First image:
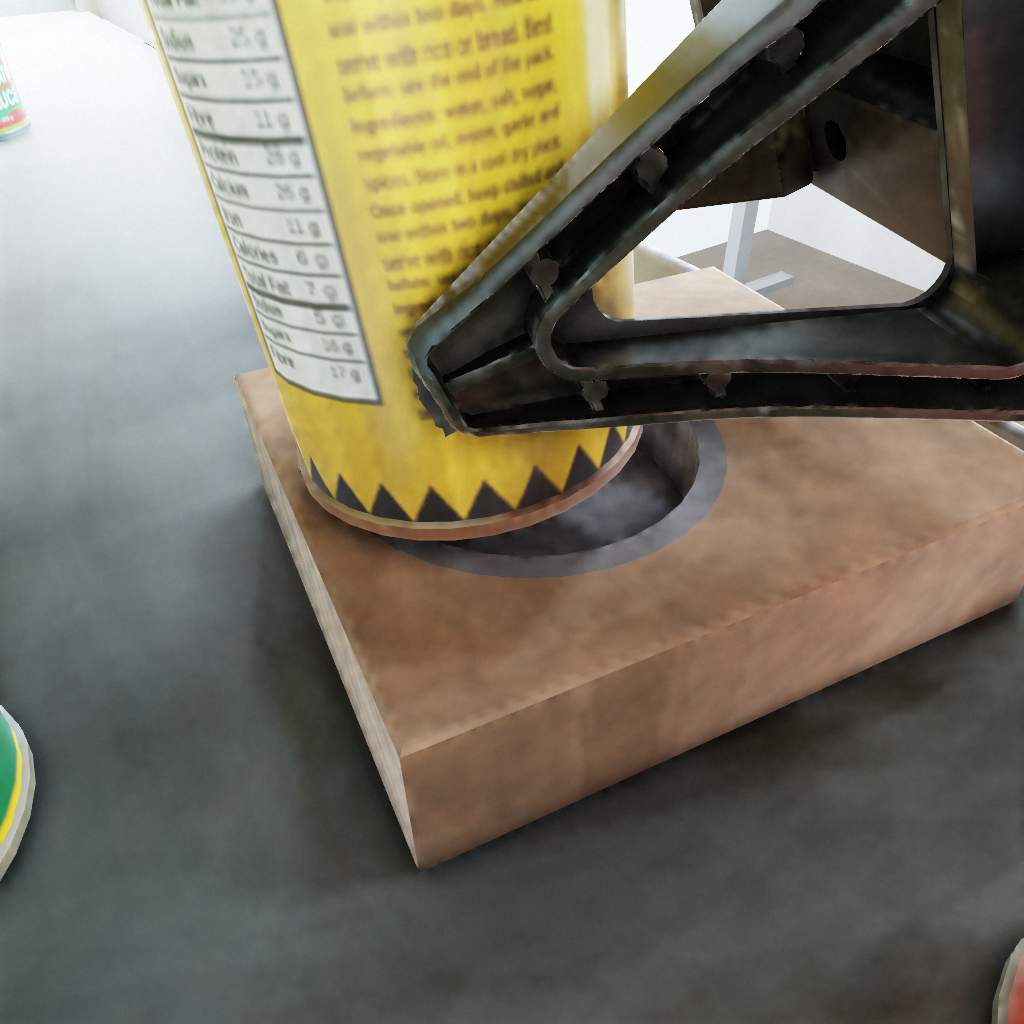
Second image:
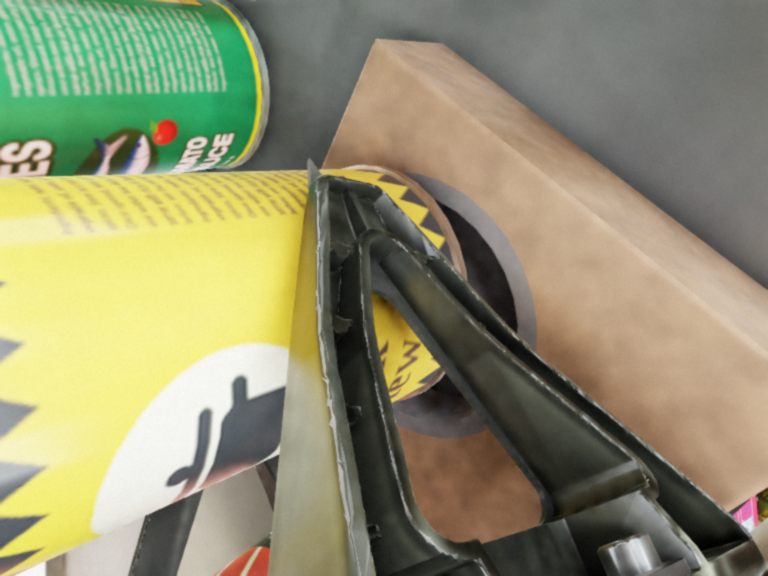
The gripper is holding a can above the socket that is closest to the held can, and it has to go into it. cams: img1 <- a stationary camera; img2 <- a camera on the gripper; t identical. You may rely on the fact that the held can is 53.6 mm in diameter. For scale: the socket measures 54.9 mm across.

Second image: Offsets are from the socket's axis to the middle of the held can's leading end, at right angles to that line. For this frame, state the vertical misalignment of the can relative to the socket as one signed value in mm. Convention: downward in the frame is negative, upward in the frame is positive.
+9.0 mm

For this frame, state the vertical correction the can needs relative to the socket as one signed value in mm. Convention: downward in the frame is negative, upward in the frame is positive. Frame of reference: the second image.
-9.0 mm

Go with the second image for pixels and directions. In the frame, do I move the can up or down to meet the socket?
down

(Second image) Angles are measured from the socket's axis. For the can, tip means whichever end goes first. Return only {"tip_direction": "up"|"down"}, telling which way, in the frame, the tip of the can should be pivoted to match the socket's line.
{"tip_direction": "up"}

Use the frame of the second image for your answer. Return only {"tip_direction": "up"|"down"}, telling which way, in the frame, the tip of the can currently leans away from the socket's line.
{"tip_direction": "down"}

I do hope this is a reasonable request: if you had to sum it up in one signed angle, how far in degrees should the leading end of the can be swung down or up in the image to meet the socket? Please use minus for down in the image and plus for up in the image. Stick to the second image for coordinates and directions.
+6°

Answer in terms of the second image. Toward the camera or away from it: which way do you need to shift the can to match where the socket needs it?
Toward

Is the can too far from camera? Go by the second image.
Yes
